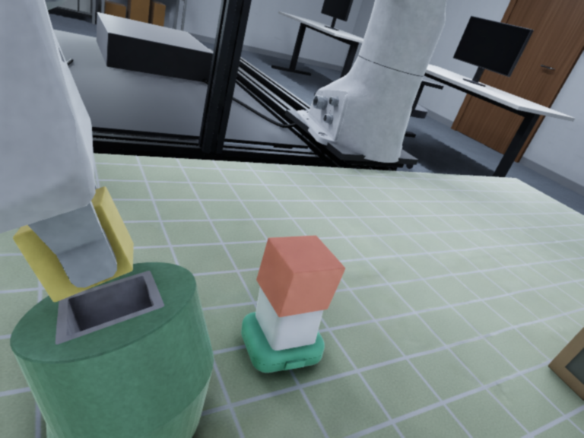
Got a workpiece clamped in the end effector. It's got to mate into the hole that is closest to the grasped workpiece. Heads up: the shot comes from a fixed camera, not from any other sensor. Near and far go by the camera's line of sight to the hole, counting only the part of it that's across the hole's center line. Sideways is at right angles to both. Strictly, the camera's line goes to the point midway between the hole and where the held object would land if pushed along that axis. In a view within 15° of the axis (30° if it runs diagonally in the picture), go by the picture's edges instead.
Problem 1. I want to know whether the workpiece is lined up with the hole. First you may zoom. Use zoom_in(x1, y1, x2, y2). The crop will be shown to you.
zoom_in(50, 200, 200, 350)
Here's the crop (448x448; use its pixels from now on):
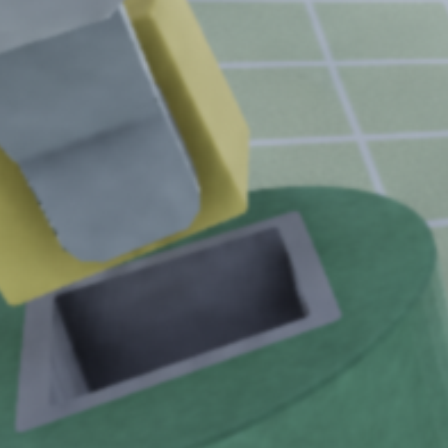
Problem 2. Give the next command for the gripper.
Tilt the workpiece's tail end 9° right, pivoting on its leading end. Roll it 7° counterclockwise, as seen from its tail end. Move the workpiece 9.8 mm to the near side. Then guide it straight in.
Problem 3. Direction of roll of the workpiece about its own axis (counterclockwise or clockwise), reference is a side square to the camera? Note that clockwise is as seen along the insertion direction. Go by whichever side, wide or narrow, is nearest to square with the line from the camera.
clockwise
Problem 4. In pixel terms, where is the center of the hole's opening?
(176, 305)
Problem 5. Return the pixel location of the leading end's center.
(142, 212)
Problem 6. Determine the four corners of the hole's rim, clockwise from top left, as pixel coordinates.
(53, 296), (278, 225), (311, 316), (48, 407)
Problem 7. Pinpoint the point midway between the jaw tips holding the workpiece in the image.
(144, 173)
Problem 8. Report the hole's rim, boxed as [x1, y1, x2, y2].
[48, 225, 311, 407]
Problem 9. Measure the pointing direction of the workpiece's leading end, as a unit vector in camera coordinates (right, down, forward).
[0.27, 0.88, 0.40]
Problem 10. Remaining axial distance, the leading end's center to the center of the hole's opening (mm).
12.8 mm
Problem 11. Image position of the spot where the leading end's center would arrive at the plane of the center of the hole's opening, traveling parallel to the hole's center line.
(166, 281)
